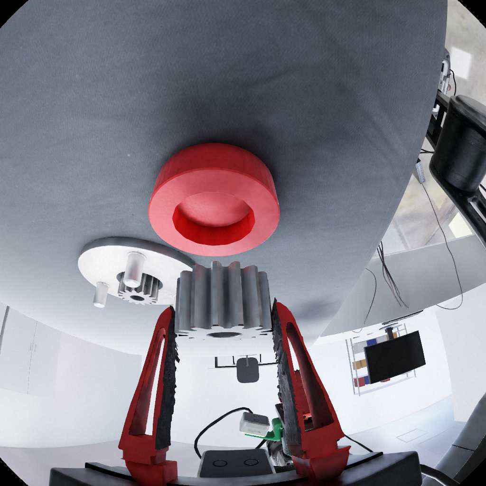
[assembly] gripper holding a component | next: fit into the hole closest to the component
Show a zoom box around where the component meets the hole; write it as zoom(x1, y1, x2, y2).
zoom(80, 130, 320, 370)
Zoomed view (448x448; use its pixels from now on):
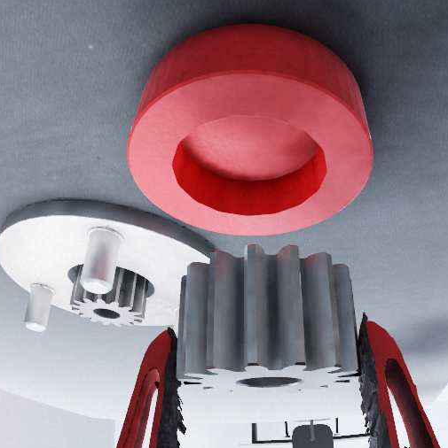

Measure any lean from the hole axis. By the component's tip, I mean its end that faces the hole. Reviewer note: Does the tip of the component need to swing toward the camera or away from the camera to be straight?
The tip needs to swing 2° away from the camera.

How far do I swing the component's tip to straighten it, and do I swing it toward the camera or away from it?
2°, away from the camera

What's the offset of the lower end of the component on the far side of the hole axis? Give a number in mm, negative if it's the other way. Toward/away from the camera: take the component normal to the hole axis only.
2
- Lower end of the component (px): (266, 282)
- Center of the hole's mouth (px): (249, 172)
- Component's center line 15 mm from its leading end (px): (268, 340)
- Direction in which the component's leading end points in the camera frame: [-0.06, -0.84, 0.53]
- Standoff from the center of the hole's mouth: 34 mm
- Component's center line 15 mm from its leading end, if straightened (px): (267, 339)
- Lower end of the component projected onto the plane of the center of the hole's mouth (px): (266, 176)
